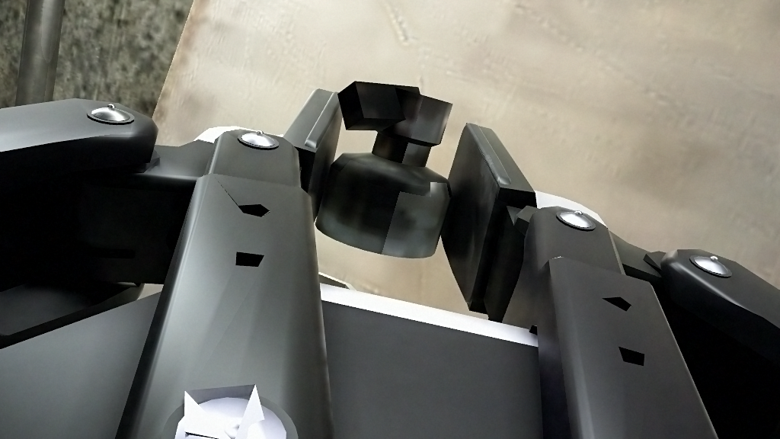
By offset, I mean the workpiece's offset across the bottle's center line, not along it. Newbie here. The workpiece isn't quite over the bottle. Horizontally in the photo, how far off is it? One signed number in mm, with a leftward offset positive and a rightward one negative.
-9 mm

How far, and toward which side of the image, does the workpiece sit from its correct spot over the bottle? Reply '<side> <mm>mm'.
right 9mm

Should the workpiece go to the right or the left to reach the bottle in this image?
The left
